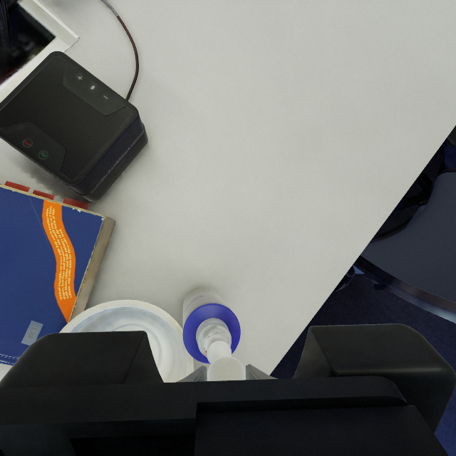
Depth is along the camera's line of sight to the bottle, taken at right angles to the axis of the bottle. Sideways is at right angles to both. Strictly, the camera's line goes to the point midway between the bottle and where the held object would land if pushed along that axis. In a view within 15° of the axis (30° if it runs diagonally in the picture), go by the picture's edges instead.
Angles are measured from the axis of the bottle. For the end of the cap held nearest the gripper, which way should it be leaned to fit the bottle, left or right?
right
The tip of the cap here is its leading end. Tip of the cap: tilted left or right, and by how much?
Right by 10°
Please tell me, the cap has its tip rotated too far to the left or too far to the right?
Too far to the right.
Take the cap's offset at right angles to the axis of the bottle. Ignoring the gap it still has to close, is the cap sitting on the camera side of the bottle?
No
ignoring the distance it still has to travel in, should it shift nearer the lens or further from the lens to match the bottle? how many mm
nearer the lens, 2 mm
